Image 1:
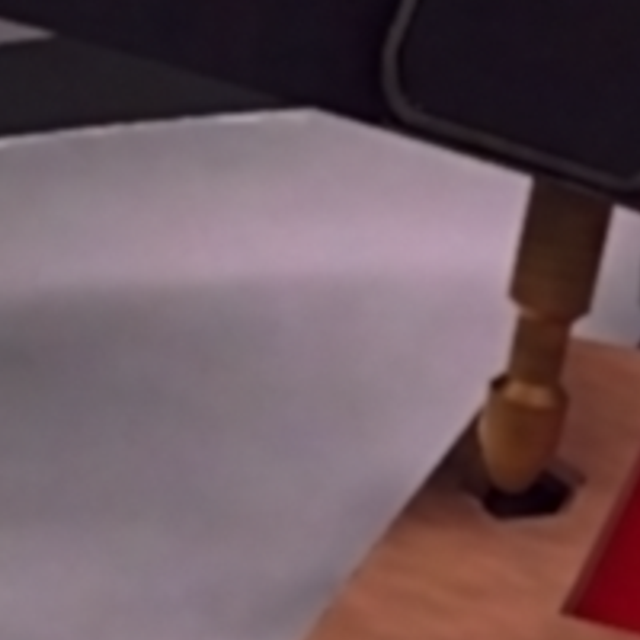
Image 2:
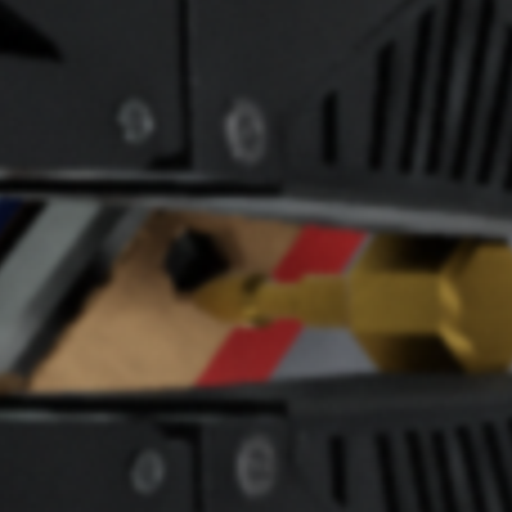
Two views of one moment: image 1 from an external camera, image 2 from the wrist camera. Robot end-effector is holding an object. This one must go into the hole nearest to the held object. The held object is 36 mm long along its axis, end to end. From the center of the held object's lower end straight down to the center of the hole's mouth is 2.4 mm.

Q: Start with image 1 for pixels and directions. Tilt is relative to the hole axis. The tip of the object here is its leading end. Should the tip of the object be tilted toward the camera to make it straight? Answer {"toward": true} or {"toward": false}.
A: {"toward": false}

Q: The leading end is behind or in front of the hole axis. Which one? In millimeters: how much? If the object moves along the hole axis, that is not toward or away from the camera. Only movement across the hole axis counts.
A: In front, 3.8 mm

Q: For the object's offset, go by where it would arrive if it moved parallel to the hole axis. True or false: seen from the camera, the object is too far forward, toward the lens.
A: True

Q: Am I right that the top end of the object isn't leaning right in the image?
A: No

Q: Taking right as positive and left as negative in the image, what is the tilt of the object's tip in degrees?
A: -11°
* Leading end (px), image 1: (508, 487)
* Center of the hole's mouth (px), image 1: (522, 482)
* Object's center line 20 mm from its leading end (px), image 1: (566, 224)
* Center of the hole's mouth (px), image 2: (203, 263)
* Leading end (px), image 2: (199, 299)
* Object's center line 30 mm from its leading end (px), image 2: (443, 303)
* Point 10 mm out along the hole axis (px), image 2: (264, 282)
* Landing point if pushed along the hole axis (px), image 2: (185, 294)
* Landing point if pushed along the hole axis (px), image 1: (508, 512)
